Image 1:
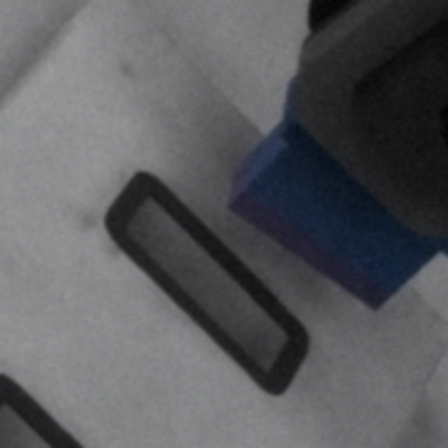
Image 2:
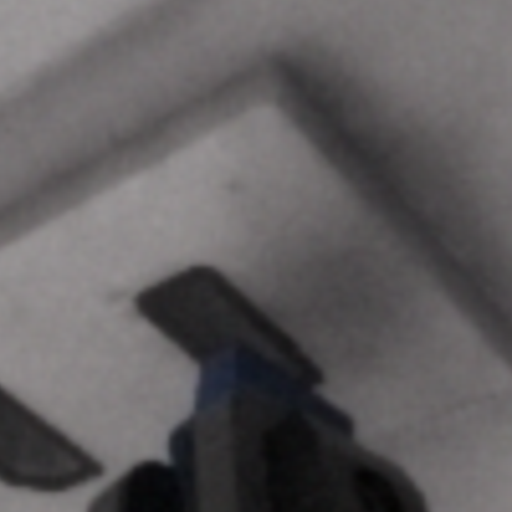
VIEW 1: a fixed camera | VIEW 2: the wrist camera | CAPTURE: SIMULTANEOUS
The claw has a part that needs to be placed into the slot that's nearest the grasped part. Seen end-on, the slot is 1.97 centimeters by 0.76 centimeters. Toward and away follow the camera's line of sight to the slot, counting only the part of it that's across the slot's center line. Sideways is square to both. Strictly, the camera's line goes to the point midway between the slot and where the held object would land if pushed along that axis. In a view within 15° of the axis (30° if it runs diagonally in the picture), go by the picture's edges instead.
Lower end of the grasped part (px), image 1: [304, 241]
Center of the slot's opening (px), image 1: [209, 282]
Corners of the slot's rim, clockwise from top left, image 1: [151, 190], [293, 333], [268, 375], [123, 229]
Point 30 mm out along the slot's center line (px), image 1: [424, 115]
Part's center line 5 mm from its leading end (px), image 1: [337, 208]
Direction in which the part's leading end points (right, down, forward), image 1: [-0.60, 0.62, 0.51]
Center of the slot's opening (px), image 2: [231, 341]
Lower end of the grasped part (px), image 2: [278, 394]
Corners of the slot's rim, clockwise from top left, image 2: [152, 304], [204, 279], [307, 376], [256, 397]
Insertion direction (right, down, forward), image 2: [0.08, -0.75, 0.65]
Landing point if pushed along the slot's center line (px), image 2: [283, 343]
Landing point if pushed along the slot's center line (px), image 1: [251, 281]
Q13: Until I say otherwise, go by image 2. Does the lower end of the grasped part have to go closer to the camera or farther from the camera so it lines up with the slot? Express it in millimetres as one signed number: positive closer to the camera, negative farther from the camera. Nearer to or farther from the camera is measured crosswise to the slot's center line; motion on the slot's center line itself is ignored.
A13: -0.6
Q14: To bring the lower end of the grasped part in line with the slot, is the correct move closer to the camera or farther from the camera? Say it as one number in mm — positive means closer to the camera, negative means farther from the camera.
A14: -0.6
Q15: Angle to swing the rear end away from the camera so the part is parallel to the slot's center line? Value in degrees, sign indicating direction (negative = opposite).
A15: 7
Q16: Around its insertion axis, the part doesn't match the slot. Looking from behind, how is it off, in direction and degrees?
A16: Counter-clockwise by 12°
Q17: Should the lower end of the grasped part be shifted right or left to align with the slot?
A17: Left
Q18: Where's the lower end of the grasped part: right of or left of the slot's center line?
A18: Right
